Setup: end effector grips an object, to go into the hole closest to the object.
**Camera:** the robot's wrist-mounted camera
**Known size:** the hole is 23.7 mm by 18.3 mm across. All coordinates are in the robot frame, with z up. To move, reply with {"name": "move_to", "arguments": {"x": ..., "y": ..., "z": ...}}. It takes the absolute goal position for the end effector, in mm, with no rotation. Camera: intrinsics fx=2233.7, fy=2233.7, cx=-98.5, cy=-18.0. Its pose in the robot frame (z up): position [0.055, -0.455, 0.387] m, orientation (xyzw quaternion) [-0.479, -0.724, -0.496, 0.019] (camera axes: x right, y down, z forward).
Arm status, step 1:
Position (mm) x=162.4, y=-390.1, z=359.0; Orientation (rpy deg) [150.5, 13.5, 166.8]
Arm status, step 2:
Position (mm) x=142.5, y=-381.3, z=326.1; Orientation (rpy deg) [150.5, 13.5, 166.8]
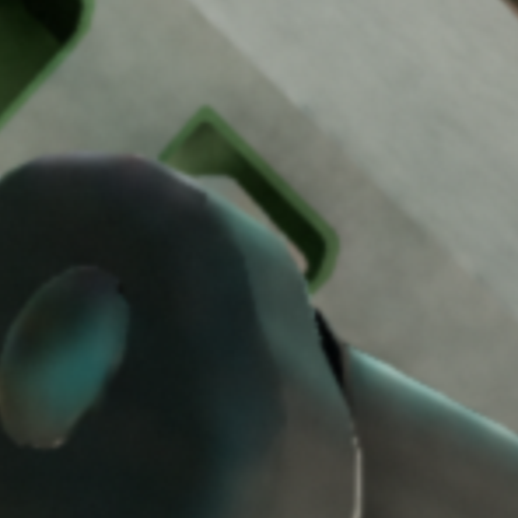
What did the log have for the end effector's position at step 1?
x=162.4, y=-390.1, z=359.0
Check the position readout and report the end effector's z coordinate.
326.1
